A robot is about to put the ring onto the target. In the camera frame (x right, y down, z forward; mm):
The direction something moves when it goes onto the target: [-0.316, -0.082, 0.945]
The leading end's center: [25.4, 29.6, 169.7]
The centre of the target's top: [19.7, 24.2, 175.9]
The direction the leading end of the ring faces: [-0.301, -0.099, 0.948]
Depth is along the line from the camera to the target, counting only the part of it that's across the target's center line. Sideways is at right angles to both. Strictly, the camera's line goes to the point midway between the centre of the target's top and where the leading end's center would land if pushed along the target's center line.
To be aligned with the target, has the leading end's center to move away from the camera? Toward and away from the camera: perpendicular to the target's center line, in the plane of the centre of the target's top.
No

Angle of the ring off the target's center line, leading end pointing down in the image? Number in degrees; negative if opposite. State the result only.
-1

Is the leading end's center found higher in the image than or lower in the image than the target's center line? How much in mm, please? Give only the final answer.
Lower, 2.6 mm
